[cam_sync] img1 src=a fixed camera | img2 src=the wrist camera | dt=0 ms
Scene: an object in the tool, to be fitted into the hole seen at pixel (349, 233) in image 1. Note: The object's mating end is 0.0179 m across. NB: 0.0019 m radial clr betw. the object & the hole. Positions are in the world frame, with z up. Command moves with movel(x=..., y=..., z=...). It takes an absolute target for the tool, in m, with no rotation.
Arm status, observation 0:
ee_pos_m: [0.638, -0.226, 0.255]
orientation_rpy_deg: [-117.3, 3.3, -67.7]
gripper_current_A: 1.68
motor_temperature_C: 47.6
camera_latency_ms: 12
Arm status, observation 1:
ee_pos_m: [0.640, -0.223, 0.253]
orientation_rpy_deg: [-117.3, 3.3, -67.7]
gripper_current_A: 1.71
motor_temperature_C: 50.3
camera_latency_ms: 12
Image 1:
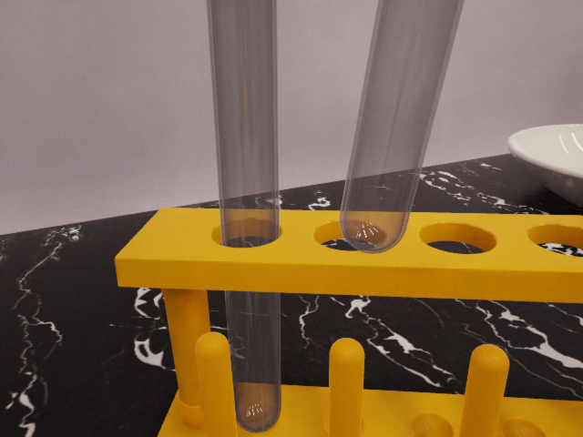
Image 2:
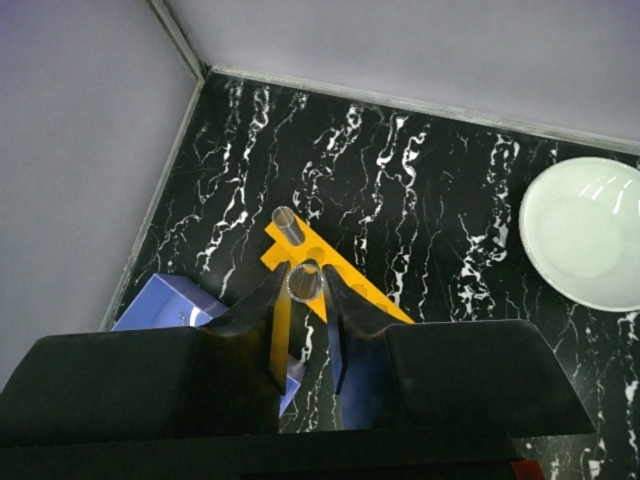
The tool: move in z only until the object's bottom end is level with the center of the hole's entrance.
movel(x=0.640, y=-0.223, z=0.251)
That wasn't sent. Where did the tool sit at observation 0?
[0.638, -0.226, 0.255]
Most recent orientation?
[-117.3, 3.3, -67.7]
